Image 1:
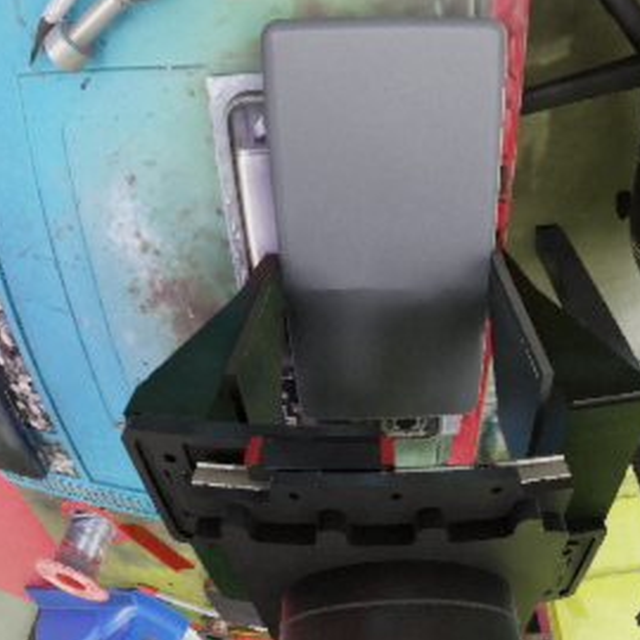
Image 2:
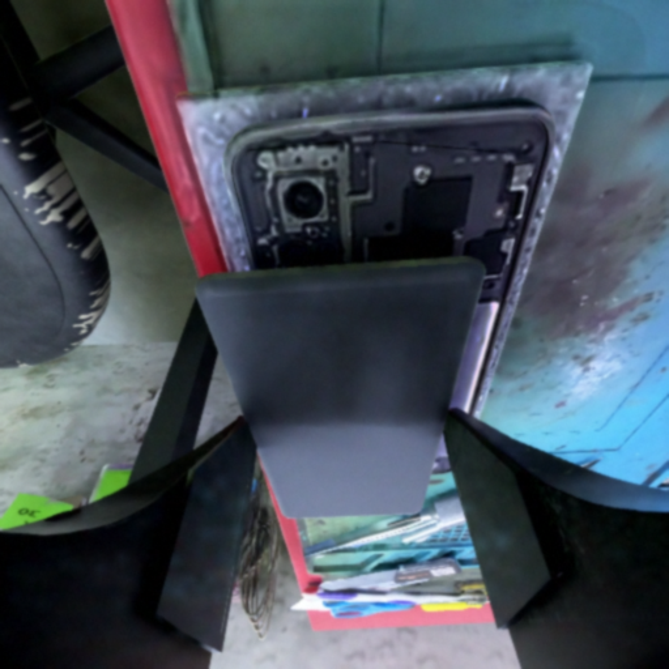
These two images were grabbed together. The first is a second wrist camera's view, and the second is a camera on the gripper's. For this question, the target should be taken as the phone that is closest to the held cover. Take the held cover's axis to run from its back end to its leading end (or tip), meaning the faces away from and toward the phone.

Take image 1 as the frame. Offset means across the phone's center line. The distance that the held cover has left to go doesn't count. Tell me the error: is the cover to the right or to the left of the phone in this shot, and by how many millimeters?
To the right, 14.3 millimeters
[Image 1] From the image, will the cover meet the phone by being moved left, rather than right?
Yes
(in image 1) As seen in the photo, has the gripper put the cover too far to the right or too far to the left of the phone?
It has put it too far to the right.
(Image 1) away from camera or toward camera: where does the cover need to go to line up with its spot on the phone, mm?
away from camera, 11.2 mm
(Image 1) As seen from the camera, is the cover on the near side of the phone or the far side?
near
